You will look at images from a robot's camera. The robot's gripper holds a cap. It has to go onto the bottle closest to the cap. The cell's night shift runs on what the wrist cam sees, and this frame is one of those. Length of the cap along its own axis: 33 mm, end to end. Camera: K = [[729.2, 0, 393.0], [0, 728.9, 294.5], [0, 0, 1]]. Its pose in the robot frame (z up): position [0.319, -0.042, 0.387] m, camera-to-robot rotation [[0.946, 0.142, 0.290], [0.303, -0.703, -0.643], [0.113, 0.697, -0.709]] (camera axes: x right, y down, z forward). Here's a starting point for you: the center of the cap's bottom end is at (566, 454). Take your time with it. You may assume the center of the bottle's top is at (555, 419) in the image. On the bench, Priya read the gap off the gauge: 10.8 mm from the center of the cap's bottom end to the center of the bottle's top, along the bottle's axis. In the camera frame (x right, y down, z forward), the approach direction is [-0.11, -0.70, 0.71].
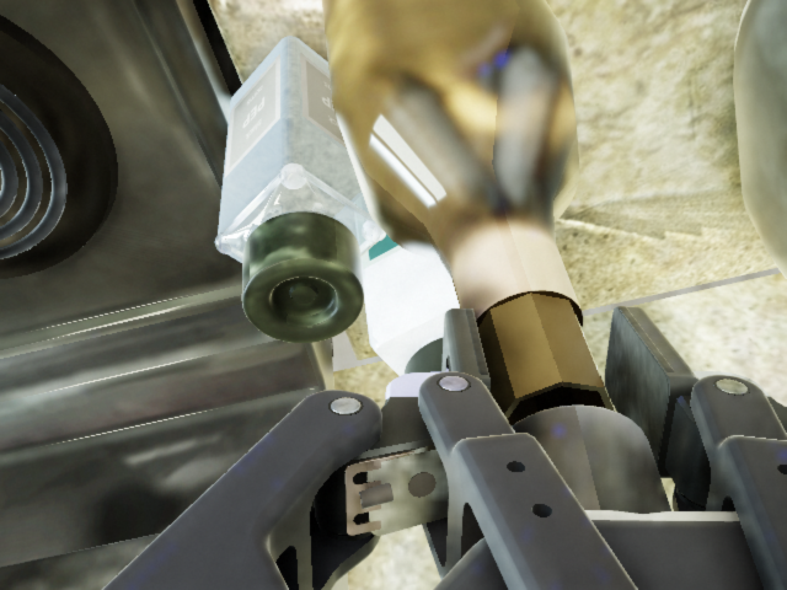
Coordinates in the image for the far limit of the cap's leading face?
(580, 499)

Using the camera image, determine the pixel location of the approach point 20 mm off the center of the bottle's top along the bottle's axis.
(583, 505)

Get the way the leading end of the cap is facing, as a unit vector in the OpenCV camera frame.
[0.01, -0.63, 0.77]

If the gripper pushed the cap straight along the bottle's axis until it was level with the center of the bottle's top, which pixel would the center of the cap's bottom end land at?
(552, 410)

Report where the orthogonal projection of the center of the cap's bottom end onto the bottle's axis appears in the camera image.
(570, 464)

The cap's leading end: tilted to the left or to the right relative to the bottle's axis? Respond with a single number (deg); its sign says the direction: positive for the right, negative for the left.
5

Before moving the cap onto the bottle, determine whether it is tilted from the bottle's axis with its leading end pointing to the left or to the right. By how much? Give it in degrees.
5 deg right

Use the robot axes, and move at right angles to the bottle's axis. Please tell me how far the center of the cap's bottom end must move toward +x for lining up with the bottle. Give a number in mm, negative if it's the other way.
2.4

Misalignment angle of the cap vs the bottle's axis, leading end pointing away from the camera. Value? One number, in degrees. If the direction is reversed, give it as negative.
7

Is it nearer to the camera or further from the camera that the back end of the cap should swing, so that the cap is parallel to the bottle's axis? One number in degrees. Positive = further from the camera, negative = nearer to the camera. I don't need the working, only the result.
7

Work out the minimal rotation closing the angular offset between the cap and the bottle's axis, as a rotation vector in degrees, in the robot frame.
[3, 8, 0]

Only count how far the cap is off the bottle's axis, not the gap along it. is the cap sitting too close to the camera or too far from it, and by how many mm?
too close to the camera, 3.9 mm

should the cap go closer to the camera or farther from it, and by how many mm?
farther from the camera, 3.9 mm

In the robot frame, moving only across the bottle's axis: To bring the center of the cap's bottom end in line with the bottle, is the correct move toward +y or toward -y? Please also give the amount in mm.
3.1 mm -y

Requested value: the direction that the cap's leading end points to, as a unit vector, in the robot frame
[0.14, -0.05, -0.99]

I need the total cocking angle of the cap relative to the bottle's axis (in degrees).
9
